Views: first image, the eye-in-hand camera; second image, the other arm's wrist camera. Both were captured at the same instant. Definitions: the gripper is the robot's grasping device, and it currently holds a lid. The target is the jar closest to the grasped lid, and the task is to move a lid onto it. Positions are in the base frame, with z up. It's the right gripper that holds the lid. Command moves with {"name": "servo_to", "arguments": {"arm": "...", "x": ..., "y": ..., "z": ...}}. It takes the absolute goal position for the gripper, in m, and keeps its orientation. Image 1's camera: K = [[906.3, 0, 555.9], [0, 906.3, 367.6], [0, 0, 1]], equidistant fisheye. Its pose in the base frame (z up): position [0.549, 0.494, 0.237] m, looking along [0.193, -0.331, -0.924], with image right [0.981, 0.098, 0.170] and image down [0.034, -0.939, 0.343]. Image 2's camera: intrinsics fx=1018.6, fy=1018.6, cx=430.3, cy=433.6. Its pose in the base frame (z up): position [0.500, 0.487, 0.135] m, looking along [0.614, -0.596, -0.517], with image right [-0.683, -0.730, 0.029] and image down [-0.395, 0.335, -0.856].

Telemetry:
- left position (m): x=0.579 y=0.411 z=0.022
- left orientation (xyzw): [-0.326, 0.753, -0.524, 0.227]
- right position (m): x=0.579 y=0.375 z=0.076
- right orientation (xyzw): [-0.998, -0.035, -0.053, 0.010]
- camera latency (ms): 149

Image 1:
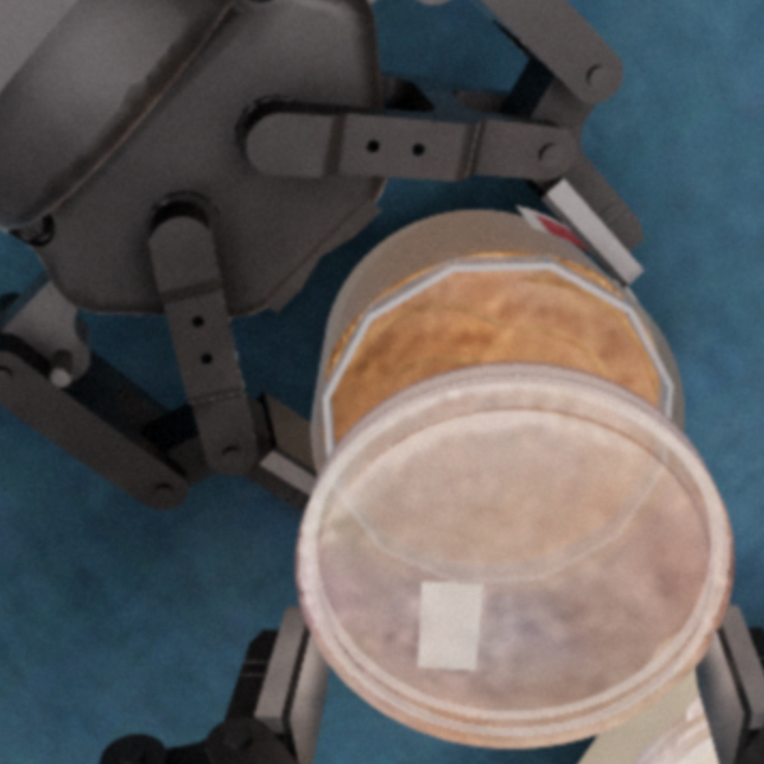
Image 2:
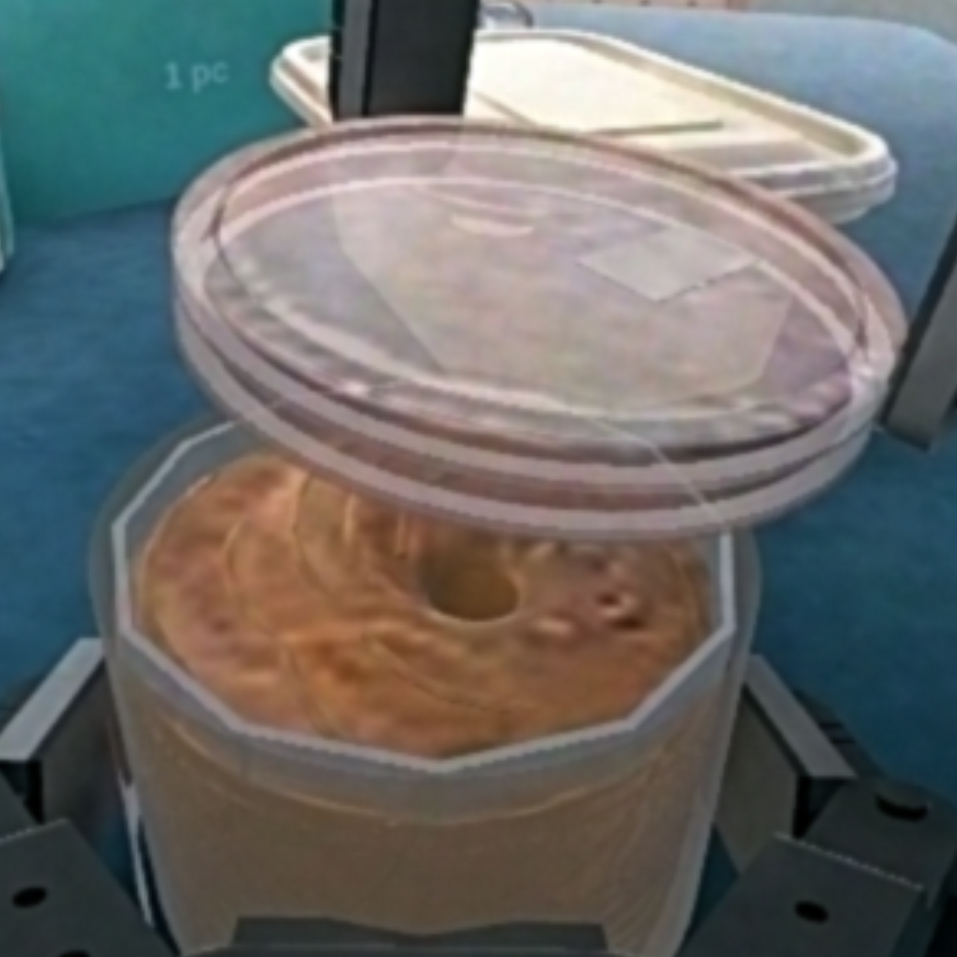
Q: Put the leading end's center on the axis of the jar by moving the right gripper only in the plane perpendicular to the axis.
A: {"name": "servo_to", "arguments": {"arm": "right", "x": 0.578, "y": 0.392, "z": 0.076}}
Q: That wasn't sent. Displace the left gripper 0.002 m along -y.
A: {"name": "servo_to", "arguments": {"arm": "left", "x": 0.579, "y": 0.409, "z": 0.022}}
